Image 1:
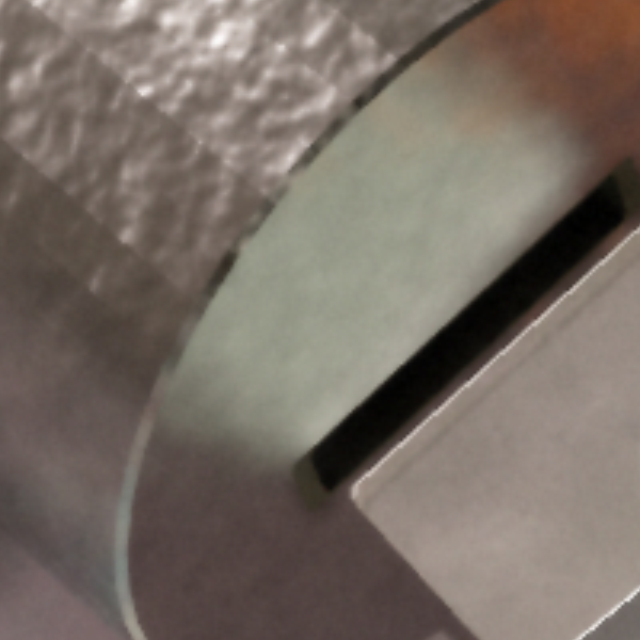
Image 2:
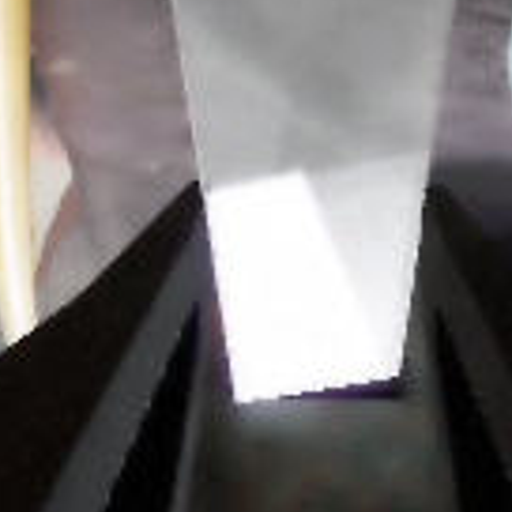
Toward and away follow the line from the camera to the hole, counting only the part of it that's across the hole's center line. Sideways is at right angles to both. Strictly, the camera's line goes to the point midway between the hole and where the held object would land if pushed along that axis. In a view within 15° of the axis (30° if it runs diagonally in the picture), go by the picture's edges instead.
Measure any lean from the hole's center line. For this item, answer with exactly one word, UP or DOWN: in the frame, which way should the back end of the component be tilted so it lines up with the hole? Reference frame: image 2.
DOWN
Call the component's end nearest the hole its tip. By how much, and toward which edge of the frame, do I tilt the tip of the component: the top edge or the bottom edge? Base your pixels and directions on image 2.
11° toward the top edge
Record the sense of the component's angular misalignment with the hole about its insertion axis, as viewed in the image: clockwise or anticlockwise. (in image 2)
anticlockwise
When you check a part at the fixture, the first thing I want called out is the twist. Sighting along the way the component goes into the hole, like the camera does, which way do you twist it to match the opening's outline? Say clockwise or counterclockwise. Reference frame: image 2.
clockwise
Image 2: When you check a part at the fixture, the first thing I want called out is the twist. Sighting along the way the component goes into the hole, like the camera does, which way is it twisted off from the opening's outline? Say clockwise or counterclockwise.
counterclockwise
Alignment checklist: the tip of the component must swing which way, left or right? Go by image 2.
right
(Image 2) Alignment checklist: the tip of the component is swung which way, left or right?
left
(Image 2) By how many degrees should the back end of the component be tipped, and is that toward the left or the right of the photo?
5°, toward the left.
